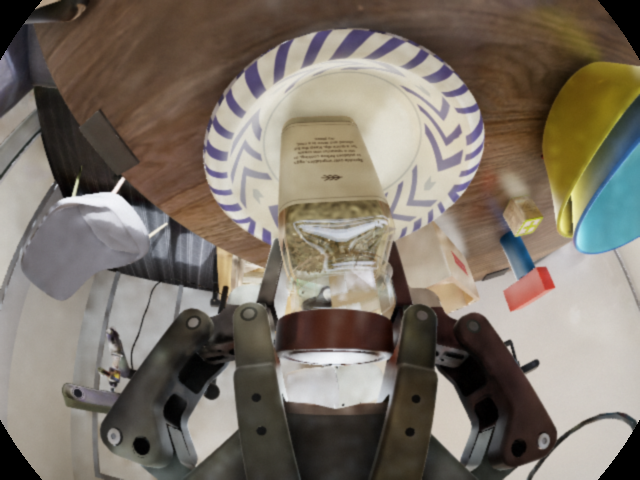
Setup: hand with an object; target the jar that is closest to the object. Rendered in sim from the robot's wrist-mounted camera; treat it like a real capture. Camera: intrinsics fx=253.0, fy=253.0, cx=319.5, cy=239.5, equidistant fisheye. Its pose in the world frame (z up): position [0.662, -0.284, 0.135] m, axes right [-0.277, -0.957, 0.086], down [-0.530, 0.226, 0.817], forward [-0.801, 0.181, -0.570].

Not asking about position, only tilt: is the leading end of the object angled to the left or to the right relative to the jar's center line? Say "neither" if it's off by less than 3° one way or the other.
Right
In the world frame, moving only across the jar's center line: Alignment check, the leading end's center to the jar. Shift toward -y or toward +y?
-y
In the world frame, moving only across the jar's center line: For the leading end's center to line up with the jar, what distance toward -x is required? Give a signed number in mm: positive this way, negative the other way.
-5
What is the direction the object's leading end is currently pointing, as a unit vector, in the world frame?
[-0.04, -0.12, -0.99]
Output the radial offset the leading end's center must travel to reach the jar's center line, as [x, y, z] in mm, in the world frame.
[5.0, -5.0, 0.0]
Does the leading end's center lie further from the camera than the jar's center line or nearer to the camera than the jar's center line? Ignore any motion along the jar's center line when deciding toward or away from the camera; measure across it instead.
Further
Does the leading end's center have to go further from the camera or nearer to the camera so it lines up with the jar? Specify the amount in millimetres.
Nearer, 6 mm
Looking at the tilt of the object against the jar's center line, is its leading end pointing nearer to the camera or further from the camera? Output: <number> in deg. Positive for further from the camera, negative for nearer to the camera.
1
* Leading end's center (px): (334, 326)
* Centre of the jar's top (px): (343, 311)
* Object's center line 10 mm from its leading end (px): (333, 352)
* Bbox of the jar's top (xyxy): [291, 290, 394, 326]
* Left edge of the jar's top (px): (292, 317)
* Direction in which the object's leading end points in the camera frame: [0.04, -0.82, 0.57]
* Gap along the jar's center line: 4 mm
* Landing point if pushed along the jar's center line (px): (333, 317)
